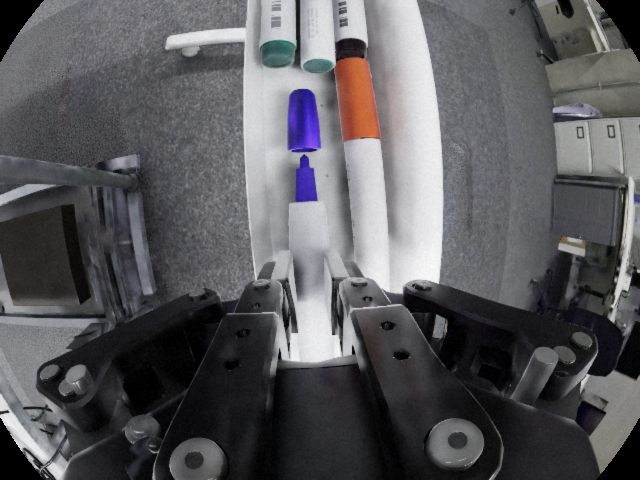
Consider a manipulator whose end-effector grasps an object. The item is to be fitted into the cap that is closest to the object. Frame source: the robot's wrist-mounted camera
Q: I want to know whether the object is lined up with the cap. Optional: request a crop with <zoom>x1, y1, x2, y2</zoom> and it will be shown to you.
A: <zoom>260, 140, 360, 240</zoom>
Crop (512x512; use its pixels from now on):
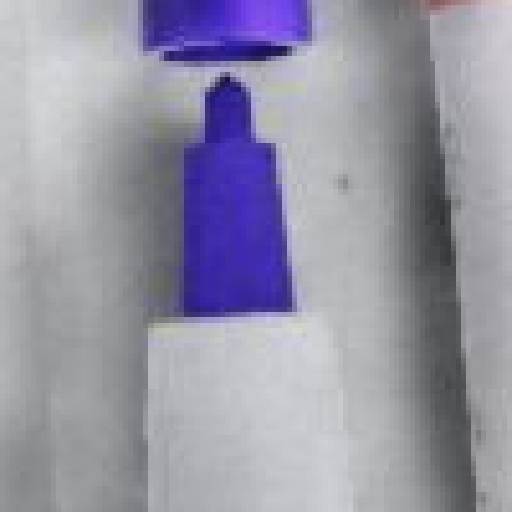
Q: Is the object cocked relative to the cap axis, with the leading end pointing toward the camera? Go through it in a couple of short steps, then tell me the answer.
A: If it were straight, the object would be seen about 82° from end-on
It's seen about 76° from end-on
Its back end leans 82 - 76 = 6° toward the camera, so its leading end points away from the camera
Answer: no
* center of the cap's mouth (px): (226, 53)
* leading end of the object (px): (225, 71)
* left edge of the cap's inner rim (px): (158, 57)
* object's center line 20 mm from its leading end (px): (238, 296)
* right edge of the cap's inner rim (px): (295, 50)
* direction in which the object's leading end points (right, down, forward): [-0.06, -0.99, -0.10]
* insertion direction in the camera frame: [-0.05, -0.98, -0.20]
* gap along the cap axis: 1.6 mm
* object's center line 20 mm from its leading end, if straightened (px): (237, 297)
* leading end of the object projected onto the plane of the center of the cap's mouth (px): (224, 54)
